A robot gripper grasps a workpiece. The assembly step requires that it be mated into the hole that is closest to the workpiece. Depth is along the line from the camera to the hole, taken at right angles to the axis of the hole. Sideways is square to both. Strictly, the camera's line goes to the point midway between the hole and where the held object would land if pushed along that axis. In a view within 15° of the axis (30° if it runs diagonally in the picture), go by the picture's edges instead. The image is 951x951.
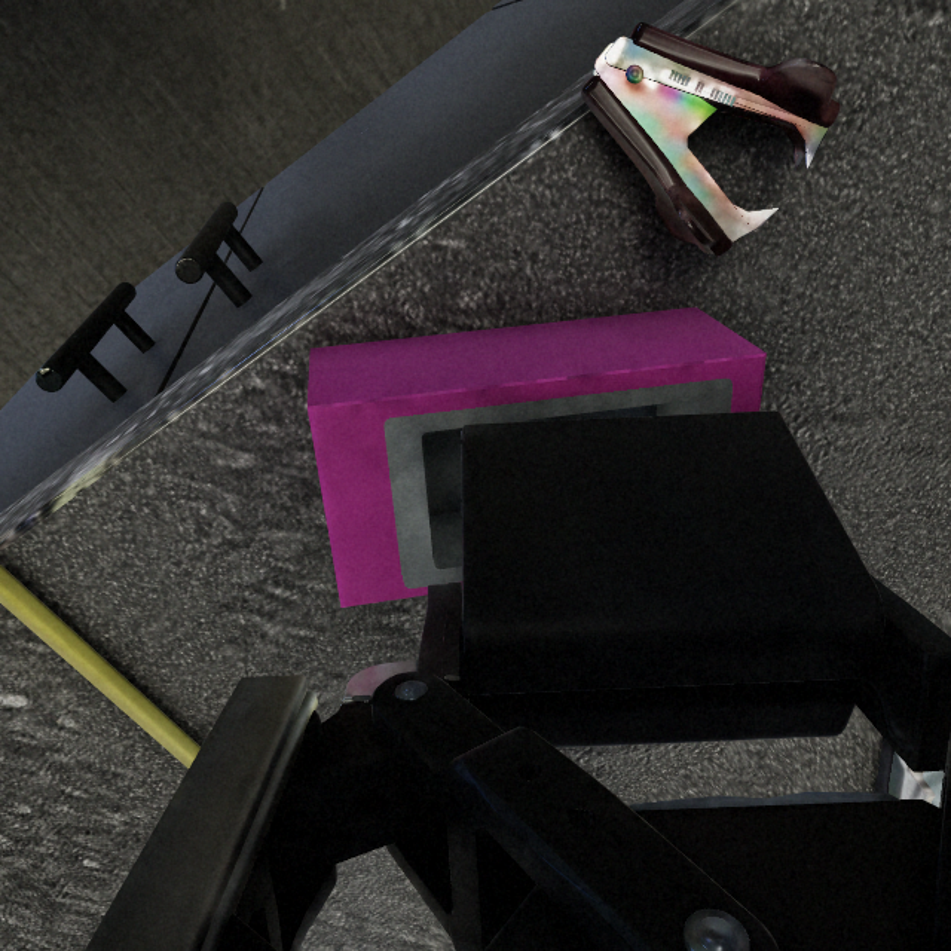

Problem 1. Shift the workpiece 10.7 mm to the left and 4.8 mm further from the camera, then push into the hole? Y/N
No. Swing the workpiece's back end 13 deg to the right and 6 deg nearer to the camera, pivoting on its leading end. Then make that move, and slide it straight in.
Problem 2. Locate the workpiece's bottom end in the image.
(614,485)
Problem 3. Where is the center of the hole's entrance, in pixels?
(564,486)
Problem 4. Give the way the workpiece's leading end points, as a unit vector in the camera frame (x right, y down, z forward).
[-0.02, -0.62, 0.78]
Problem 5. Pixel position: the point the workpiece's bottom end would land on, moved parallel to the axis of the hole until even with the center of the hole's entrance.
(591,451)
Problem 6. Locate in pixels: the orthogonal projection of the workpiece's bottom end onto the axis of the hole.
(585,523)
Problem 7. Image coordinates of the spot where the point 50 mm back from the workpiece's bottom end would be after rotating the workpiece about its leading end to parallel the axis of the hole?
(703,614)
